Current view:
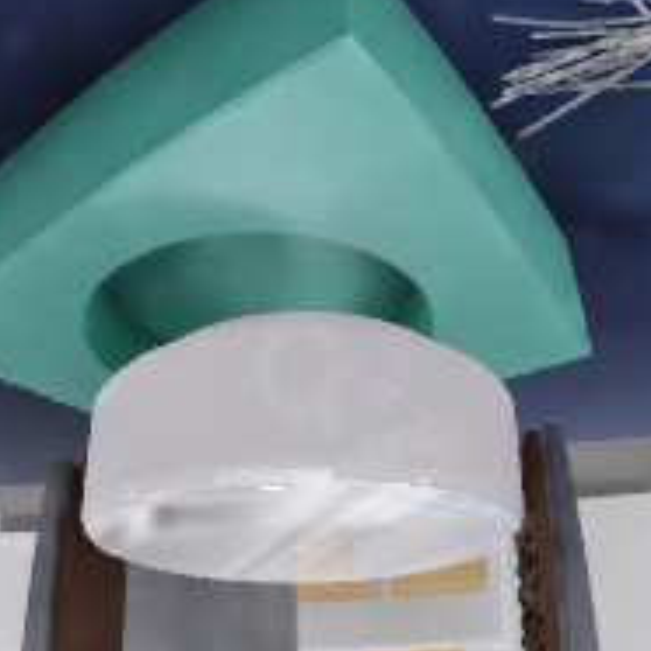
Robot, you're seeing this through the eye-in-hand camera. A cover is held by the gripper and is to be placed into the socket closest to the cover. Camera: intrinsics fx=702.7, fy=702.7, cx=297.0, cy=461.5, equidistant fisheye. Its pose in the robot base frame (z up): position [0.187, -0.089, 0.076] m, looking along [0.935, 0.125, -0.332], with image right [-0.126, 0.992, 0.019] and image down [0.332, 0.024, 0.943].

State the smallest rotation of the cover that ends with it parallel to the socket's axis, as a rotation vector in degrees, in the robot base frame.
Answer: [-1, 0, 0]
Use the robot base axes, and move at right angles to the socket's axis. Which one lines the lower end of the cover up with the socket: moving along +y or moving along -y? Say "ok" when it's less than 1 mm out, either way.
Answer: -y
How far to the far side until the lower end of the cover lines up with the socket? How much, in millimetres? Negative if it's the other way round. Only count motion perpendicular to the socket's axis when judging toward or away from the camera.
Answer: +17.1
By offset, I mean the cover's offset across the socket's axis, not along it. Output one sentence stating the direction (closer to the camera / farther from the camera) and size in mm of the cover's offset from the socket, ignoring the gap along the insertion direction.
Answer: The cover is 17.1 mm closer to the camera.
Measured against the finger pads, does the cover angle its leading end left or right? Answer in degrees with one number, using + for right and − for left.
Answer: 0
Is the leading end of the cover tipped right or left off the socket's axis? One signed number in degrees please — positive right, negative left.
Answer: +1
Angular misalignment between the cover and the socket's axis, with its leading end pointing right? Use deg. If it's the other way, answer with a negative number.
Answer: +1
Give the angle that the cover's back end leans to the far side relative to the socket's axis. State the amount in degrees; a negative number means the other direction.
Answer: -1
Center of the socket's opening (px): (258, 340)
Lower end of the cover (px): (304, 396)
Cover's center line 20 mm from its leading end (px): (304, 495)
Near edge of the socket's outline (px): (251, 231)
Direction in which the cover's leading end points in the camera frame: [0.00, -0.94, 0.34]
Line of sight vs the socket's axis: 61°
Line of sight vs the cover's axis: 65°
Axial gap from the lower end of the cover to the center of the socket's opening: 22.1 mm
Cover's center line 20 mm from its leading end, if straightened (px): (306, 495)
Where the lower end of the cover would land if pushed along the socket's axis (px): (301, 299)
